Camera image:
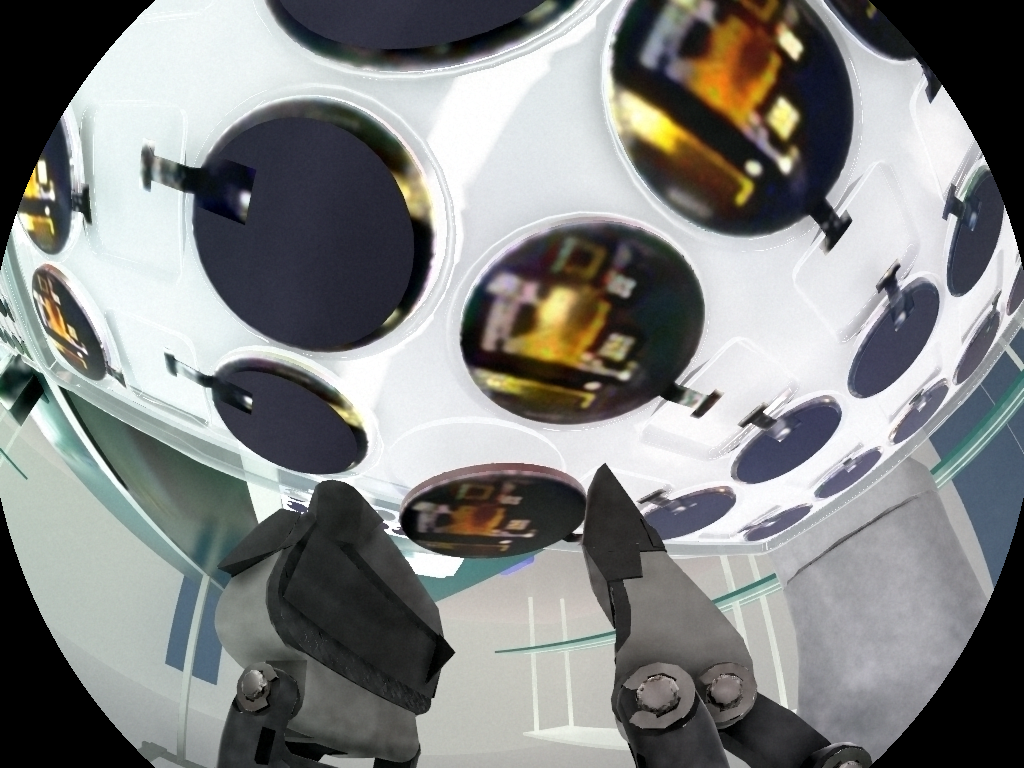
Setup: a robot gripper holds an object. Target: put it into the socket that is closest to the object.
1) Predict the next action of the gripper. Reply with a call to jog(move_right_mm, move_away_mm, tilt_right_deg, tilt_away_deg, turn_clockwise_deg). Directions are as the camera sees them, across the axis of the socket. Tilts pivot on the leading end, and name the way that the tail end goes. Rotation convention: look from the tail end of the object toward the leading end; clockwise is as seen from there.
jog(-5.1, 3.9, -5, 3, 0)

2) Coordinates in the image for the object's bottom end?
(494, 514)

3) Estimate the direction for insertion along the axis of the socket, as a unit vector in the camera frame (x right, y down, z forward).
[-0.03, -0.70, 0.71]

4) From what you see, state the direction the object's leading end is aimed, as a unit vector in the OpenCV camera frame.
[-0.12, -0.66, 0.74]

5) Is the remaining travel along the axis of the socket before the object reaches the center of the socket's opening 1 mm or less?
no

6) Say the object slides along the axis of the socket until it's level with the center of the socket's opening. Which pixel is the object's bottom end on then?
(494, 473)
